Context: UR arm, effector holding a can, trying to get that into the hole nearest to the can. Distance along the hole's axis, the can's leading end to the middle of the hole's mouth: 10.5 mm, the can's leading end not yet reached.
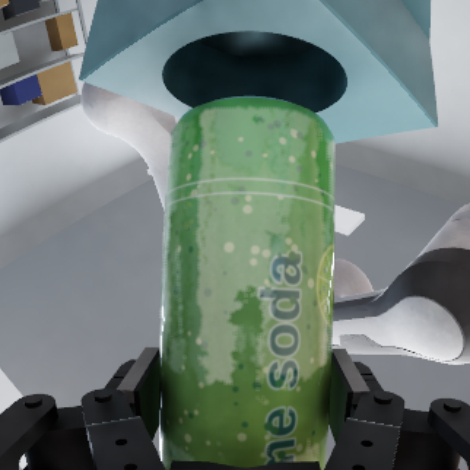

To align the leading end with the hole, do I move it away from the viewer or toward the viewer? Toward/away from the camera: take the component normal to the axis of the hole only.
toward

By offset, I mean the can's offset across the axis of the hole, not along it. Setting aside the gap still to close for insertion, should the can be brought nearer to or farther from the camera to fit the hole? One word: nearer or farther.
nearer

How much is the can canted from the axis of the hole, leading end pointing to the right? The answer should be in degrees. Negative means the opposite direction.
-0.8
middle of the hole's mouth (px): [254, 83]
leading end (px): [253, 125]
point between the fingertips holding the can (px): [244, 376]
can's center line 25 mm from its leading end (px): [250, 193]
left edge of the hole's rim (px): [163, 82]
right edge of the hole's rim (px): [345, 91]
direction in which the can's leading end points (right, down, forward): [0.03, -1.00, 0.00]
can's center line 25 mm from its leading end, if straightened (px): [249, 193]
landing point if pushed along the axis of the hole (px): [254, 99]
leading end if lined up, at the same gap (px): [252, 111]
